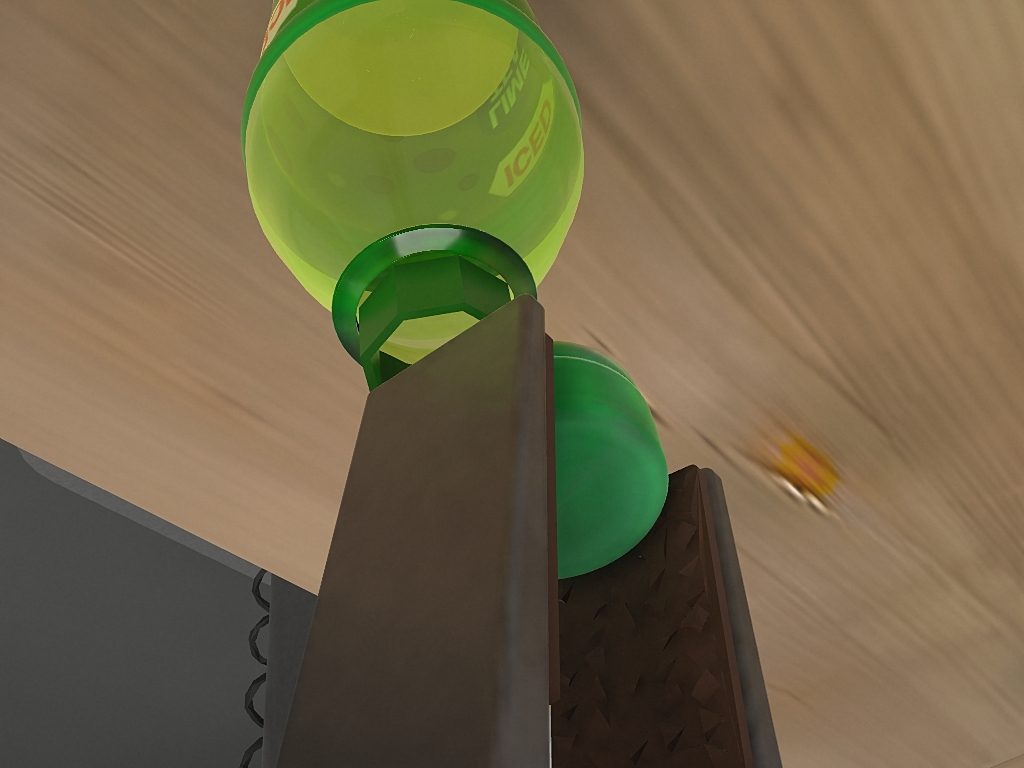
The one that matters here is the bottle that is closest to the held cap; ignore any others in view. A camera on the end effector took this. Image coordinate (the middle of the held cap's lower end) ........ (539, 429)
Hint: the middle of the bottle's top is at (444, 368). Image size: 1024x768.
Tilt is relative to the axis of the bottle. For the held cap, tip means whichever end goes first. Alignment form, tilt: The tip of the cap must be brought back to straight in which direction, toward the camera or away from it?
The tip must be brought back 7° toward the camera.

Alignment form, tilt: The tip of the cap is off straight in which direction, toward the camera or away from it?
The tip is off straight by 7° away from the camera.
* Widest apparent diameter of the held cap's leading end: 213 px
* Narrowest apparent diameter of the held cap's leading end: 164 px
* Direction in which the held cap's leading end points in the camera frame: [-0.12, -0.58, 0.80]
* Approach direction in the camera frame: [-0.14, -0.68, 0.72]
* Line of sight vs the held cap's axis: 40°
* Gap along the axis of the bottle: 14.6 mm
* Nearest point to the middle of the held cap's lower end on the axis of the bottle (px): (453, 440)
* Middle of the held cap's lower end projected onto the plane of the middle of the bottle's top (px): (523, 359)
